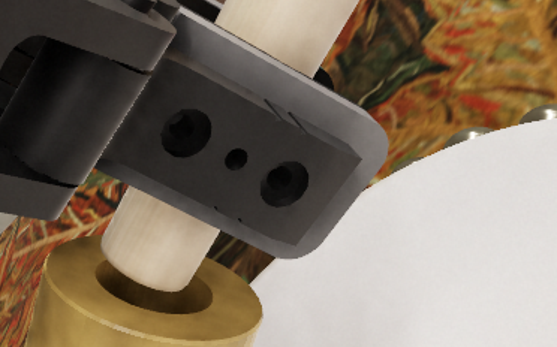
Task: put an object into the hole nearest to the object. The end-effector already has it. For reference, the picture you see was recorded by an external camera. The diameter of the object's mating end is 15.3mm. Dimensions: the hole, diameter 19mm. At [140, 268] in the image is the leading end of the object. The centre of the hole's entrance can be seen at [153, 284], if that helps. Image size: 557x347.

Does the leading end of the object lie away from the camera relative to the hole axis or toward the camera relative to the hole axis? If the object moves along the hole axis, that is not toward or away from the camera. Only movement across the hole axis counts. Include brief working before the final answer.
Leading end at [140, 268], hole at [153, 284]
Gap along the axis ≈ 3.5 mm
Pushed straight in, it lands at [134, 287]
Its miss has a component of 8.5 px toward the camera
Scale that way ≈ 2.71 px/mm
Offset = 8.5 / 2.71 = 3.1 mm
So: Toward
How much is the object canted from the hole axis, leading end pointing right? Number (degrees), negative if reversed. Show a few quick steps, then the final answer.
Leading end at [140, 268]
30 mm back along its center line: [241, 90]
If it were straight, that would be at [195, 77]
The difference has a component of 47.4 px right
At about 7.18 px/mm, that's 47.4 / 7.18 = 6.6 mm
Its tail end leans asin(6.6 / 30) = 13° that way, so its leading end points left
So: -13
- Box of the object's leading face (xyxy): [97, 241, 184, 296]
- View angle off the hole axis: 65°
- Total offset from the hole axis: 4.1 mm
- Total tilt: 13°
